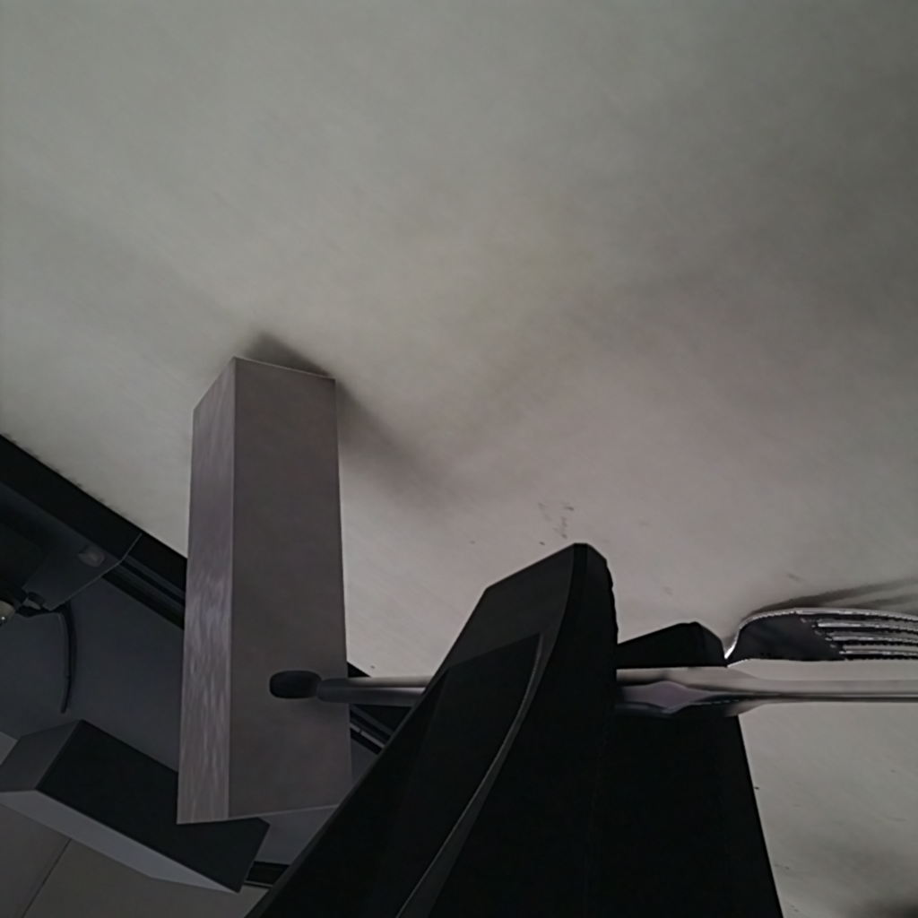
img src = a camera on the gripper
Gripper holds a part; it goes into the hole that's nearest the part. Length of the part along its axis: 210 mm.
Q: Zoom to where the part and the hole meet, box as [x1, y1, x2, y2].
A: [250, 610, 460, 820]
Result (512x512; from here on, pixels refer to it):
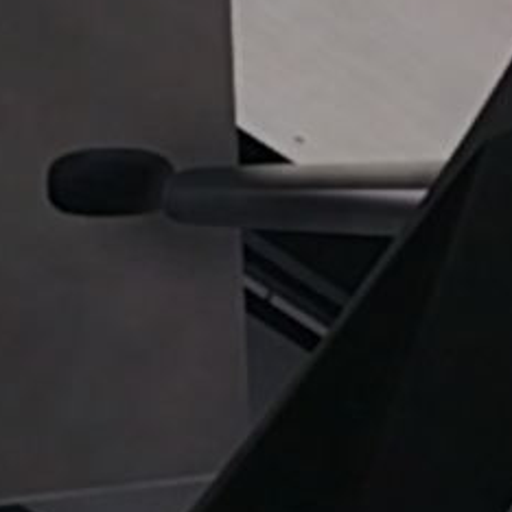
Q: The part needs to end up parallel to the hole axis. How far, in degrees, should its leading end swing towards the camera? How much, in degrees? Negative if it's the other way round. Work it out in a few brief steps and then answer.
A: Leading end at (206, 196)
30 mm back along its center line: (337, 194)
If it were straight, that would be at (379, 138)
The difference has a component of 53.7 px towards the camera
At about 11.21 px/mm, that's 53.7 / 11.21 = 4.8 mm
Its back end leans asin(4.8 / 30) = 9° that way, so its leading end points away from the camera
Answer: 9
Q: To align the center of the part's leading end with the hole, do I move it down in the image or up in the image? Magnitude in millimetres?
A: Up, 3.9 mm
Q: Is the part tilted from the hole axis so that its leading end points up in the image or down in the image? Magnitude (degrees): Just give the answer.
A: Up, 5°
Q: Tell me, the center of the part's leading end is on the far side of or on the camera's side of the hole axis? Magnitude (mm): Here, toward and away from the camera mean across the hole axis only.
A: Far side, 6.4 mm
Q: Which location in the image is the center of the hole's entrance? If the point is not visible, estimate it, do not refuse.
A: (112, 182)
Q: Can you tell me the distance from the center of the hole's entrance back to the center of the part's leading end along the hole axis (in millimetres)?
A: 4.0 mm
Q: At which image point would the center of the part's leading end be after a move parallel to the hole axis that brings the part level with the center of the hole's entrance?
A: (187, 202)
